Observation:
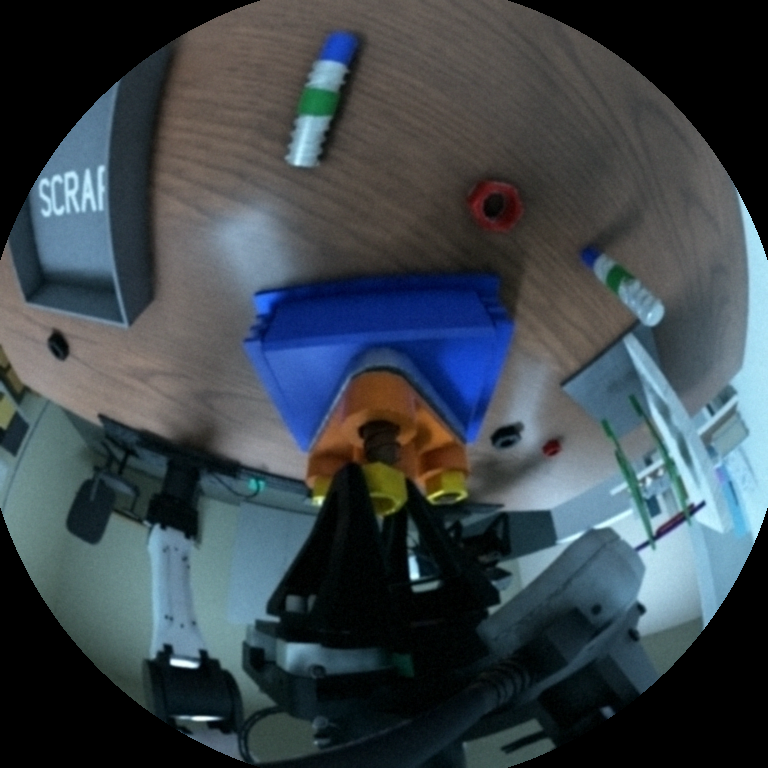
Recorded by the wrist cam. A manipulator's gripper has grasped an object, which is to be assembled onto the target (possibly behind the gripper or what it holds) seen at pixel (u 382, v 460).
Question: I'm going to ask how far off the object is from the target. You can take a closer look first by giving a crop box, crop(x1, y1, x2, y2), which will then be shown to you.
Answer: crop(330, 440, 430, 540)
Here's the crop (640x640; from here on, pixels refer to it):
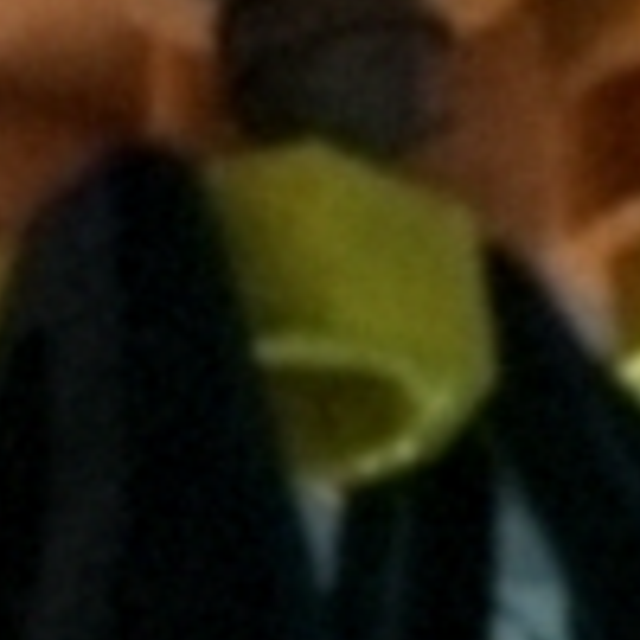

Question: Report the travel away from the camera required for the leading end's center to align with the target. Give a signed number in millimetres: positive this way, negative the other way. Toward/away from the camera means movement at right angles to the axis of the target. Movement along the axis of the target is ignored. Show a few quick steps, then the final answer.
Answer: Leading end at (268, 247), target at (335, 131)
Gap along the axis ≈ 7.6 mm
Pushed straight on, it lands at (267, 164)
Its miss has a component of 32.0 px away from the camera
Scale that way ≈ 5.22 px/mm
Offset = 32.0 / 5.22 = 6.1 mm
Final answer: -6.1

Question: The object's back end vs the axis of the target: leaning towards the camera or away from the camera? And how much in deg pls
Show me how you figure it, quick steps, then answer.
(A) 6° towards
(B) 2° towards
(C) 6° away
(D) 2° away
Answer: If it were straight, the object would be seen about 67° from end-on
It's seen about 61° from end-on
Its back end leans 67 - 61 = 6° towards the camera, so its leading end points away from the camera
Final answer: A

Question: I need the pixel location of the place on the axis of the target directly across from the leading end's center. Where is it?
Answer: (338, 216)
